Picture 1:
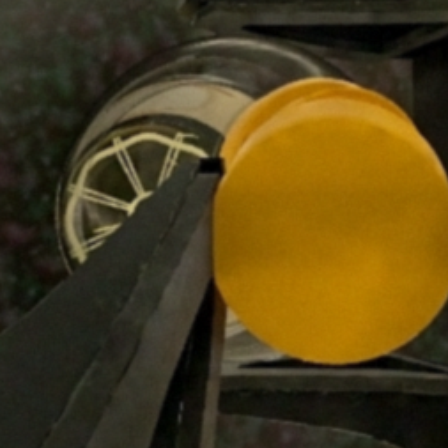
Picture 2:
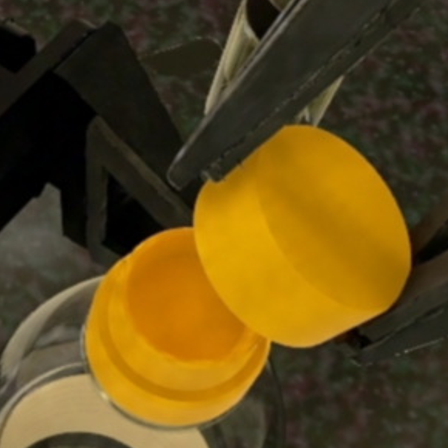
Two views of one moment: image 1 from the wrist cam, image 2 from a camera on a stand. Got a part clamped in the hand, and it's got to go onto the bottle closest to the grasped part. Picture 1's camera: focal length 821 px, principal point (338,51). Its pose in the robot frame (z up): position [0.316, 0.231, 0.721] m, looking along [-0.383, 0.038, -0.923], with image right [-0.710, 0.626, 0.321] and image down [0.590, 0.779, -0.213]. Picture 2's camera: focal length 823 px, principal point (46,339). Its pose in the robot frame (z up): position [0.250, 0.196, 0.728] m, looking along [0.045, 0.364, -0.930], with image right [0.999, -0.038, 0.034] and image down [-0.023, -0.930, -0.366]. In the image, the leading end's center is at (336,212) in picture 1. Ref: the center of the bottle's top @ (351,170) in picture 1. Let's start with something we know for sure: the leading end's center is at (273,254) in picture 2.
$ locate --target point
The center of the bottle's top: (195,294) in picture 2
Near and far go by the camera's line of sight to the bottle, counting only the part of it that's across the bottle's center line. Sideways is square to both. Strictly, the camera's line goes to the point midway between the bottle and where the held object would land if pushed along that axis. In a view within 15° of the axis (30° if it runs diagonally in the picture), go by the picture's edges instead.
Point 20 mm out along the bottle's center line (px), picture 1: (406,157)
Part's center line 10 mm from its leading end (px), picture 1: (334,236)
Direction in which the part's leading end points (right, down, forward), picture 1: [0.01, -0.07, 1.00]
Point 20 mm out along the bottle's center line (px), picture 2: (224,233)
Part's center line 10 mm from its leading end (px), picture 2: (323,223)
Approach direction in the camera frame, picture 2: [-0.03, 0.37, 0.93]
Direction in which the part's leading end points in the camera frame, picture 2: [-0.46, 0.35, 0.82]
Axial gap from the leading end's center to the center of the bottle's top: 12.3 mm
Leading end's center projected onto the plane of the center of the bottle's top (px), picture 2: (250,290)
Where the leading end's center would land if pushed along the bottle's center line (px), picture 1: (308,215)

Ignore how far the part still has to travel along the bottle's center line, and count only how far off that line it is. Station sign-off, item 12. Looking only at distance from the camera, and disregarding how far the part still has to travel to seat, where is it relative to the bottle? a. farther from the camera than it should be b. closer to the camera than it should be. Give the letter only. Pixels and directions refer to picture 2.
a

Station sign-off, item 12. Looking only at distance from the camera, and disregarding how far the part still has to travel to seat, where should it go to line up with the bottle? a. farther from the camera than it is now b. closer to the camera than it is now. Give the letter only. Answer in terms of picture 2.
b

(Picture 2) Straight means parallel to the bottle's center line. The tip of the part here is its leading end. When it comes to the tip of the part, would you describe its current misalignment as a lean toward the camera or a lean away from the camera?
Toward

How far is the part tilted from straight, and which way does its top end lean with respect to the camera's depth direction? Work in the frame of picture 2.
15 degrees, top end away from the camera
